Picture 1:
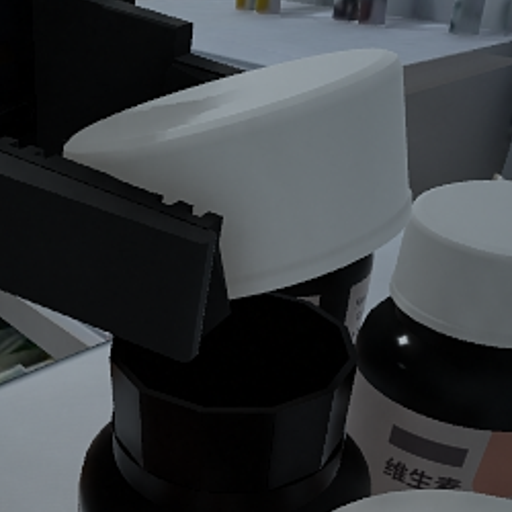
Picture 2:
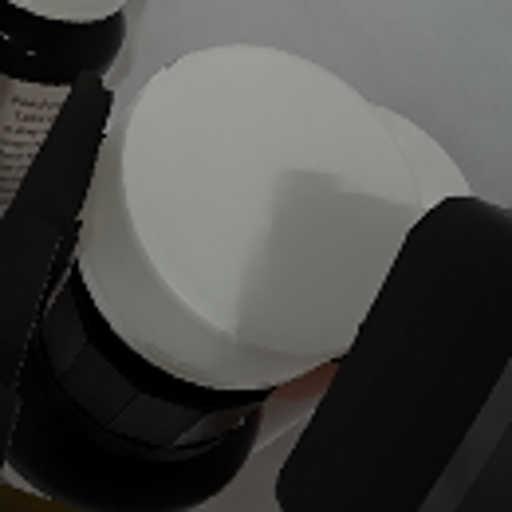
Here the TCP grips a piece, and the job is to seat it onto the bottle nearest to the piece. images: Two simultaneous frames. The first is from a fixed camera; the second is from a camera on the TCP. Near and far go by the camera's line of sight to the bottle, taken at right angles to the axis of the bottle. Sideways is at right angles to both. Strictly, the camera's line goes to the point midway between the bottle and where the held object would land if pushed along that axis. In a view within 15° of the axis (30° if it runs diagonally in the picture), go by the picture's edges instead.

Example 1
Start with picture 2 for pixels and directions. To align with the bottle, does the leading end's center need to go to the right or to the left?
right
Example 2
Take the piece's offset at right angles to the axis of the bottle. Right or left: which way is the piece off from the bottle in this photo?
It's off to the left.
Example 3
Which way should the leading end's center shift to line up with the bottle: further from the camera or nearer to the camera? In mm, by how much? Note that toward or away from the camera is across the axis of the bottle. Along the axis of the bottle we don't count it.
0.1 mm nearer
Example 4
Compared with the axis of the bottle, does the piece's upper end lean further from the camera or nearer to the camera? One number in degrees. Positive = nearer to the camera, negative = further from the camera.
13
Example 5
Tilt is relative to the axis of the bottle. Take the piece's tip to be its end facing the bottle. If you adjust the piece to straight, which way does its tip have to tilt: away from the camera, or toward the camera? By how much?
Toward the camera, 13 degrees
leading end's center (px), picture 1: (247, 239)
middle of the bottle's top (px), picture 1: (231, 341)
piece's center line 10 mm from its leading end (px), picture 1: (234, 169)
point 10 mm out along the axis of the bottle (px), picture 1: (234, 285)
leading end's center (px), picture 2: (227, 236)
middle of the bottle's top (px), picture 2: (190, 300)
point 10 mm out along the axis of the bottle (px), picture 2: (216, 268)
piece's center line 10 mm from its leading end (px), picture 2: (256, 212)
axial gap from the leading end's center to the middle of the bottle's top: 17.0 mm
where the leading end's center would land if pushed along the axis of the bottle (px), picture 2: (181, 292)
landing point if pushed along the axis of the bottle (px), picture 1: (240, 338)
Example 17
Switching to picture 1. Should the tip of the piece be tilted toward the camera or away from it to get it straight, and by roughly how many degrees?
Away from the camera, 5°
